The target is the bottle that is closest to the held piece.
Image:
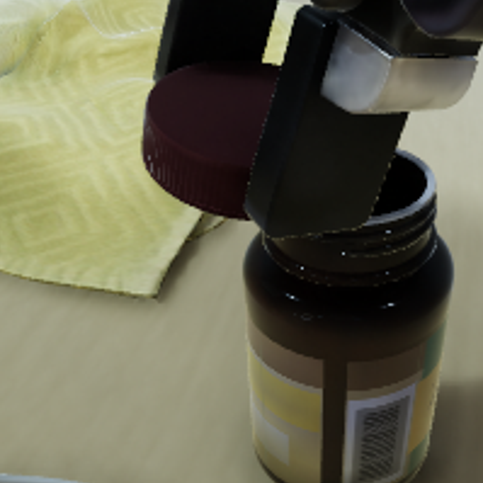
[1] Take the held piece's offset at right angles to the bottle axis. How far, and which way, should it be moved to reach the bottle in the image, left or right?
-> 20.3 mm right
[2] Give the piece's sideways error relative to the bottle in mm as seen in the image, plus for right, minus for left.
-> -20.3 mm
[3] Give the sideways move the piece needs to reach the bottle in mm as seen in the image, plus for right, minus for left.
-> +20.3 mm
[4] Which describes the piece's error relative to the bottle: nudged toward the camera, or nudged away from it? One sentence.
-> It's nudged toward the camera.
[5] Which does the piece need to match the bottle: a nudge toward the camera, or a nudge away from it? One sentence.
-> It needs a nudge away from the camera.
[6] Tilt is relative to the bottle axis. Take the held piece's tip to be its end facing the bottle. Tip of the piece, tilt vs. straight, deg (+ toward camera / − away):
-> -6°
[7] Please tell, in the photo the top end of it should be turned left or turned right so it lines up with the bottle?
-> left
